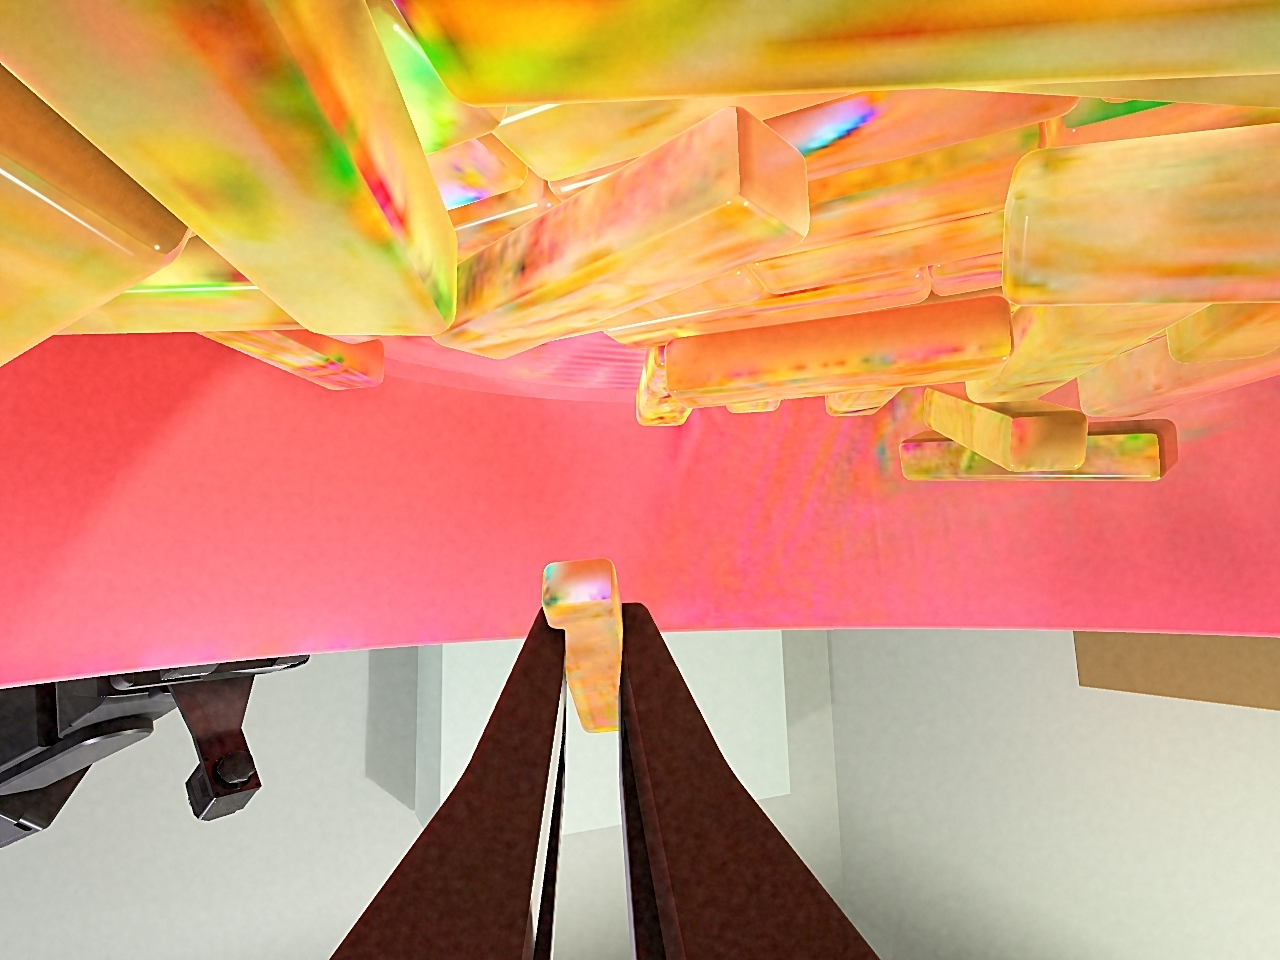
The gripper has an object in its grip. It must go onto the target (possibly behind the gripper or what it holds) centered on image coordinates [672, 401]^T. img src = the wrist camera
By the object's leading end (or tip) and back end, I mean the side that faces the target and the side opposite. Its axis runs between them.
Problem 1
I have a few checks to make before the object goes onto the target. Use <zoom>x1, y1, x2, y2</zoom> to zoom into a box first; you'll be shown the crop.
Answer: <zoom>270, 170, 910, 810</zoom>
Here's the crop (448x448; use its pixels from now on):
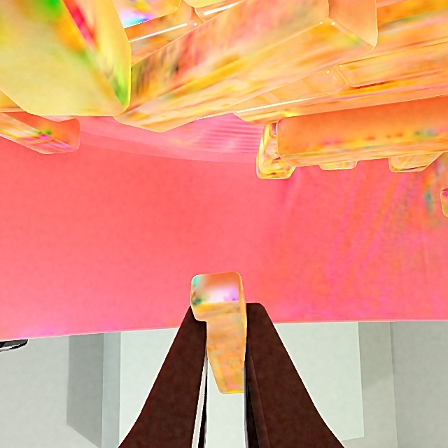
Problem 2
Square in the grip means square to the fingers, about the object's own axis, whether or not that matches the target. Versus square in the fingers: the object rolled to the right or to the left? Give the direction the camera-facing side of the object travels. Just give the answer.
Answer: left
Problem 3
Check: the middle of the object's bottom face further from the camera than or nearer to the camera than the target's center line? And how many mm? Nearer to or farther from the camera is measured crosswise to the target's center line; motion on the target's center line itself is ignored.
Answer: 4.6 mm nearer
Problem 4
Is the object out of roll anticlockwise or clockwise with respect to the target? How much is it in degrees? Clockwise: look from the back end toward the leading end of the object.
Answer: 8° anticlockwise
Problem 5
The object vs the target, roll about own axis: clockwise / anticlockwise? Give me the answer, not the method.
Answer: anticlockwise
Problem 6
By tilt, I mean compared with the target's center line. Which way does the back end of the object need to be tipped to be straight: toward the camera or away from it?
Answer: The back end needs to be tipped away from the camera.
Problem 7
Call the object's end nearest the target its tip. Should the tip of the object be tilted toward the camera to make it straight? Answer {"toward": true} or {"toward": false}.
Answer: {"toward": true}
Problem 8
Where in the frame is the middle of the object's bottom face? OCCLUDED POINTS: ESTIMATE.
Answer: (228, 323)
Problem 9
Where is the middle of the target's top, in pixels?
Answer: (282, 161)
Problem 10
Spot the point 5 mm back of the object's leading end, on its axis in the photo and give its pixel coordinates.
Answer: (228, 345)
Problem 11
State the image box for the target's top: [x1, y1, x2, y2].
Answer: [256, 136, 314, 180]
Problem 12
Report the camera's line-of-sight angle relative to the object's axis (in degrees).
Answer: 58
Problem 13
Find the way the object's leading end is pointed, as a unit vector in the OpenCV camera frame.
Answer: [-0.06, -0.72, 0.69]
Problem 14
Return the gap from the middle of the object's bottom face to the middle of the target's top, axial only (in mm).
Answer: 35.5
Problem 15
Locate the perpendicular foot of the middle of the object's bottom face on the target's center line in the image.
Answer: (287, 320)
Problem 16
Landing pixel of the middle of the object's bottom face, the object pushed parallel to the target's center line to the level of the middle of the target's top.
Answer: (225, 157)
